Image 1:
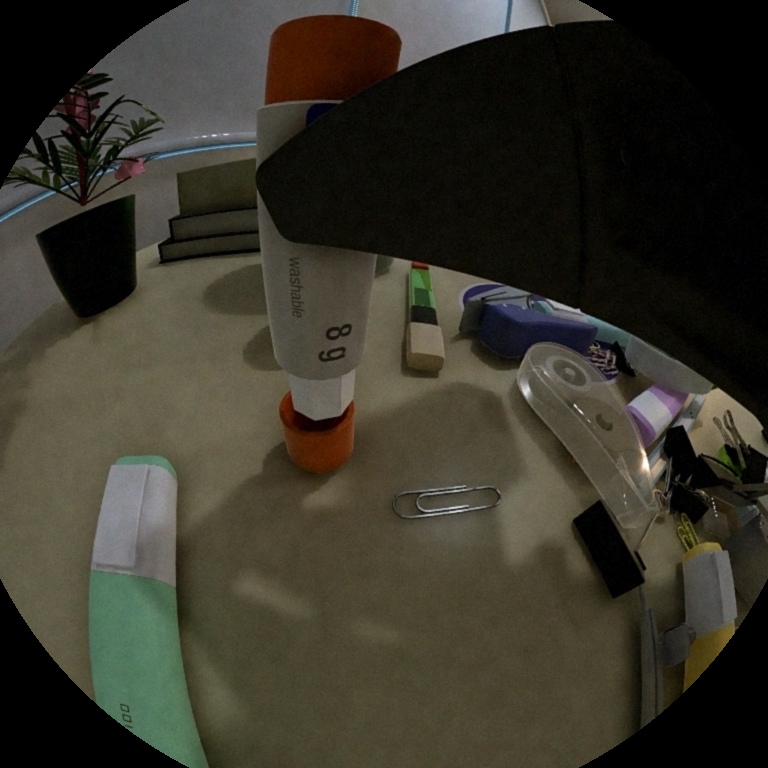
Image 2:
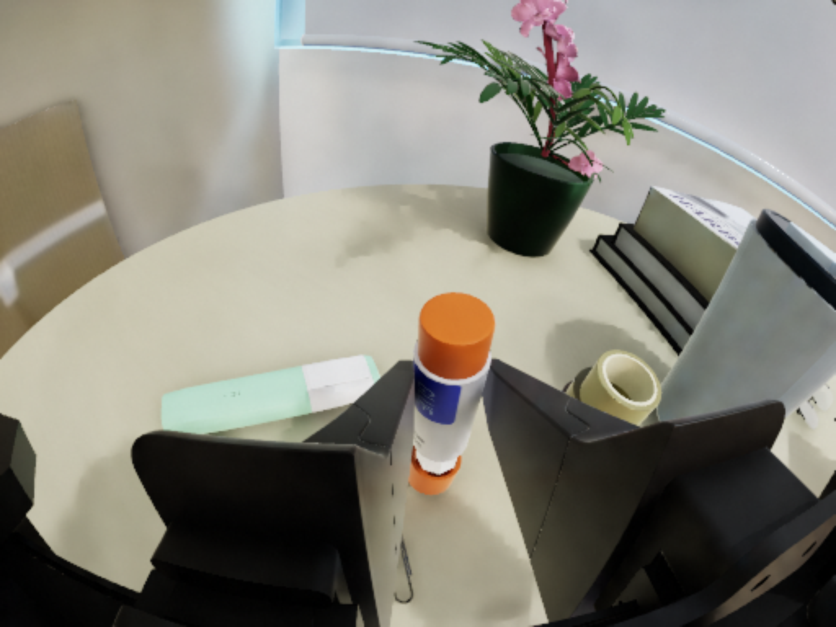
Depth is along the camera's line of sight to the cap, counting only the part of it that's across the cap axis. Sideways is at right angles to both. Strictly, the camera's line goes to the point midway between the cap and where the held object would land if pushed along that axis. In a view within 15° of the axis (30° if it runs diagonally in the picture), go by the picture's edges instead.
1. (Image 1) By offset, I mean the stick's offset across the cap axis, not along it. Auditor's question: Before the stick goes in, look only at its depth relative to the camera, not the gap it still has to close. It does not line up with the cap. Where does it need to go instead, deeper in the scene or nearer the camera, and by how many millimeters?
Deeper in the scene, 1.1 mm

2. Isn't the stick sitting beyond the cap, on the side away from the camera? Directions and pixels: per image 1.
No

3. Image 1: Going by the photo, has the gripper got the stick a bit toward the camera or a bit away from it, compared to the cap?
A bit toward the camera, 1.1 mm.

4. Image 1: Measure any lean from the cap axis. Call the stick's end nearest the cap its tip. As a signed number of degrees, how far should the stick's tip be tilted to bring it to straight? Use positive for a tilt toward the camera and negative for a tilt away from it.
+6°

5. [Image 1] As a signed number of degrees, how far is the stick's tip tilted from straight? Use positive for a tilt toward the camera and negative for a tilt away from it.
-6°

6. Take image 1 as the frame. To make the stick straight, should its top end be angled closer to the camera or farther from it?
It should be angled farther from the camera.

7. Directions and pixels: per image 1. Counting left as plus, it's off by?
-1.5 mm

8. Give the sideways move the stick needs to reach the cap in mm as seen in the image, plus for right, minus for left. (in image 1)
-1.5 mm
